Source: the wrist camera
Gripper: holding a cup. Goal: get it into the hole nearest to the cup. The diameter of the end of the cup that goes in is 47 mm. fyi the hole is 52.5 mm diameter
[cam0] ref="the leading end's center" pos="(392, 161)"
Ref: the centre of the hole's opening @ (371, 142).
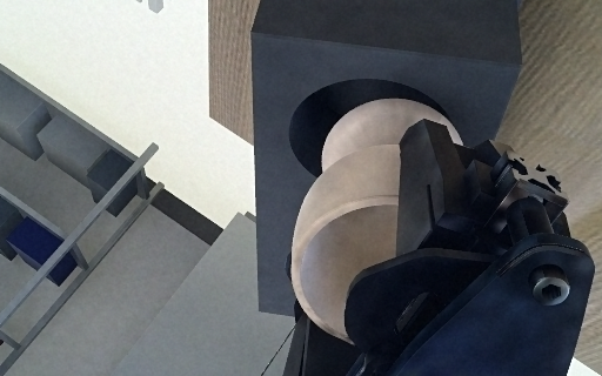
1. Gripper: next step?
Tilt the cup's tail end 19° to the far side, pivoting on its leading end. Shift the cup 7 mm left. Then push it straight in.
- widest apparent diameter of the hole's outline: 168 px
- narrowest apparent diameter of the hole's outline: 115 px
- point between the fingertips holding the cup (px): (388, 235)
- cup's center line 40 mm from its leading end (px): (391, 238)
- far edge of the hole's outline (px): (367, 194)
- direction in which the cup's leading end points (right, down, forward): [0.12, -0.52, 0.84]
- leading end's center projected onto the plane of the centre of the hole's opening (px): (394, 142)
